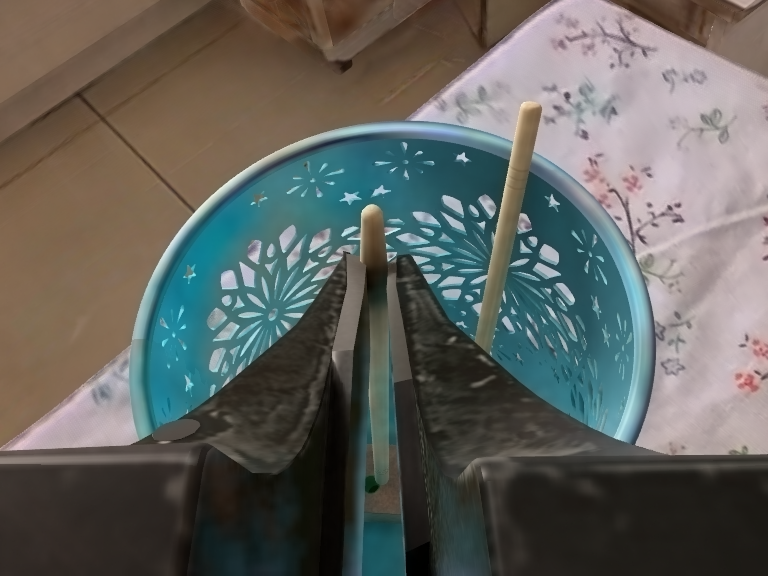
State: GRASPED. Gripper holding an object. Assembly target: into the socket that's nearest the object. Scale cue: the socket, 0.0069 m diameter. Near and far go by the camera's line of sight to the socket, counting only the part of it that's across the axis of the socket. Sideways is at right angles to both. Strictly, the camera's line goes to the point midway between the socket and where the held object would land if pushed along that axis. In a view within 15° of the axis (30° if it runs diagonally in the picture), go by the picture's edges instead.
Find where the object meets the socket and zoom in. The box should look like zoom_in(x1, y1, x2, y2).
zoom_in(340, 430, 440, 530)
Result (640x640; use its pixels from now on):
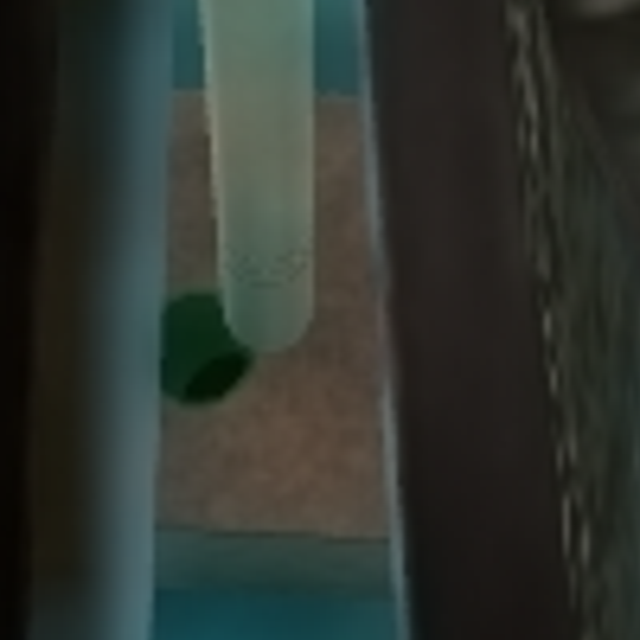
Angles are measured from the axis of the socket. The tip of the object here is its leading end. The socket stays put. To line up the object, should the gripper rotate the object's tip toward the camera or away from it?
Rotate the tip 5° toward the camera.
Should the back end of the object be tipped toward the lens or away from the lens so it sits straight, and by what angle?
Away from the lens, 5°
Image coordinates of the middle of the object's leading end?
(268, 310)
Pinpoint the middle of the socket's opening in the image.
(197, 347)
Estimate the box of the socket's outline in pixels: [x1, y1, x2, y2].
[144, 294, 251, 401]
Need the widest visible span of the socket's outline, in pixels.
110 px
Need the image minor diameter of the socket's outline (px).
104 px
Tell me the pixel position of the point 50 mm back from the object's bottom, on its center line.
(260, 88)
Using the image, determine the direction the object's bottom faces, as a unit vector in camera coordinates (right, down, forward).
[0.01, 0.47, 0.88]
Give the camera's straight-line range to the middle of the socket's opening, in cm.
30.7 cm
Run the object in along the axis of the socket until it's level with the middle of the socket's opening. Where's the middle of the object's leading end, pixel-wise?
(280, 334)
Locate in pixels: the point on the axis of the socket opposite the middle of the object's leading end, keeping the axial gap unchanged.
(183, 324)
